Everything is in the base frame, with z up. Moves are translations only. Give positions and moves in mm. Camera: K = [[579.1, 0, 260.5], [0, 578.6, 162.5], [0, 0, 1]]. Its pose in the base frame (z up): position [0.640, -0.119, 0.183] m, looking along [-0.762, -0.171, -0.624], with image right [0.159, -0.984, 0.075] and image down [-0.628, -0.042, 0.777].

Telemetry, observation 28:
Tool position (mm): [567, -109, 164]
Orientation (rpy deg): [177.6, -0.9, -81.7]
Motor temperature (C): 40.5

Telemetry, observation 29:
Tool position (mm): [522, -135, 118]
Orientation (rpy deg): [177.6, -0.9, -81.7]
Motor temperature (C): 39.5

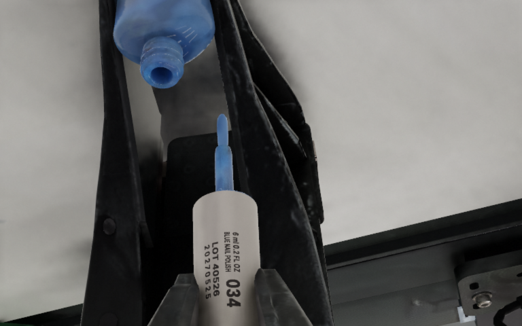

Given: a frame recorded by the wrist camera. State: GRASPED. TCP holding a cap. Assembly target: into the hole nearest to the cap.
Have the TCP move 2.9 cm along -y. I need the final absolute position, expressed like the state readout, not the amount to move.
[522, -164, 118]
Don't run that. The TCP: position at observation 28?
[567, -109, 164]
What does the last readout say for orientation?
[177.6, -0.9, -81.7]
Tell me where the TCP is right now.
[522, -135, 118]
